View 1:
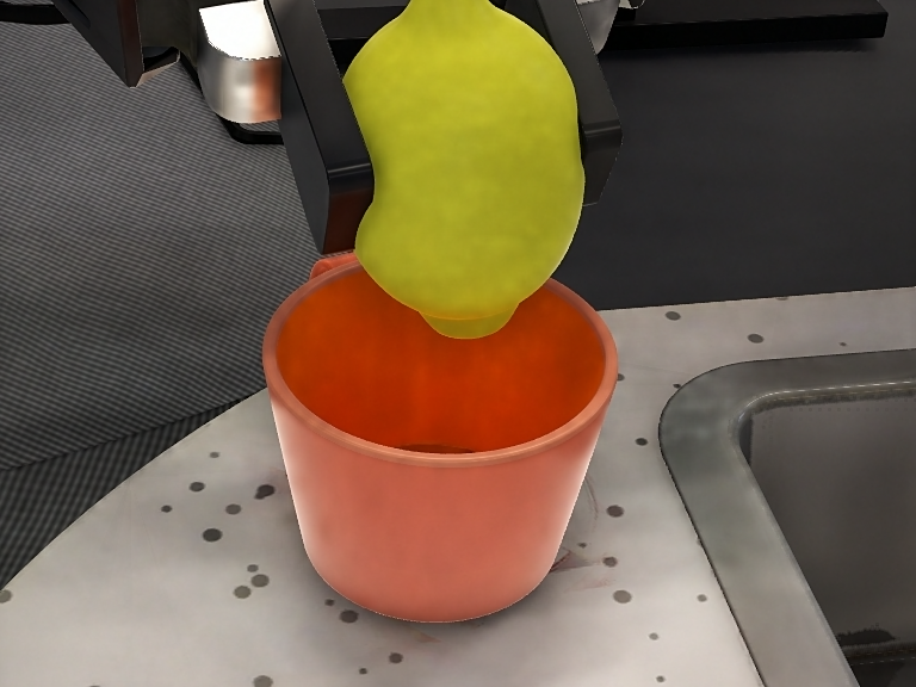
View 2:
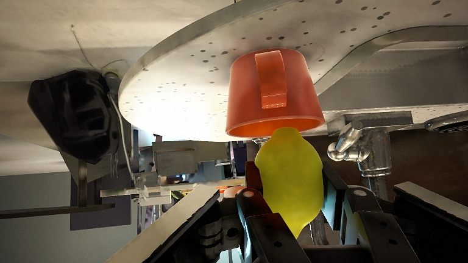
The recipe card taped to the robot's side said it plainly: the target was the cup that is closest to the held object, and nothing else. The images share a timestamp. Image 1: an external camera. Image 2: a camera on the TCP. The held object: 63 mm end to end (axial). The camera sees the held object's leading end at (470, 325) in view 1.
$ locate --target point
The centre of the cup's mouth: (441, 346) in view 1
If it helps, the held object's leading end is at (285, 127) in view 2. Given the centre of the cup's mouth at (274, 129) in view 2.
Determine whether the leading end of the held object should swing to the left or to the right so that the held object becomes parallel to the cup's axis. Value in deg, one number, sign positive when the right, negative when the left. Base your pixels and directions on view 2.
-4
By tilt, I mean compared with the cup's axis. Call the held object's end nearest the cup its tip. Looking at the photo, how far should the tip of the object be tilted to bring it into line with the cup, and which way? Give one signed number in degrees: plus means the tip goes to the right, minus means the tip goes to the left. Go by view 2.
-4°
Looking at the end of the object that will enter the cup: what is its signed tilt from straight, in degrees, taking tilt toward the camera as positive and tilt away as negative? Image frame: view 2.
-5°
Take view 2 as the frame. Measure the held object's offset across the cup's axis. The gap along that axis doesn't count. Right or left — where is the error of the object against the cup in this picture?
Right
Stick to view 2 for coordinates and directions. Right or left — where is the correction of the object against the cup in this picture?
Left
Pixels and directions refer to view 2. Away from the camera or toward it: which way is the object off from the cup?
toward
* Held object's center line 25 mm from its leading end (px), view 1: (461, 192)
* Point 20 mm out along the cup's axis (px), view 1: (446, 243)
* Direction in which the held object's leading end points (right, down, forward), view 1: [0.06, 0.83, 0.55]
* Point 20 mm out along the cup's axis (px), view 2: (278, 163)
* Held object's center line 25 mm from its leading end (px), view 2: (287, 171)
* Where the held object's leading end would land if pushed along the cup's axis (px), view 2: (285, 127)
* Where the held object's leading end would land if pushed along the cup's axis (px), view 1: (470, 327)
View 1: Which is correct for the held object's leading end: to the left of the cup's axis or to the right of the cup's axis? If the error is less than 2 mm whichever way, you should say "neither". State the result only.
Right
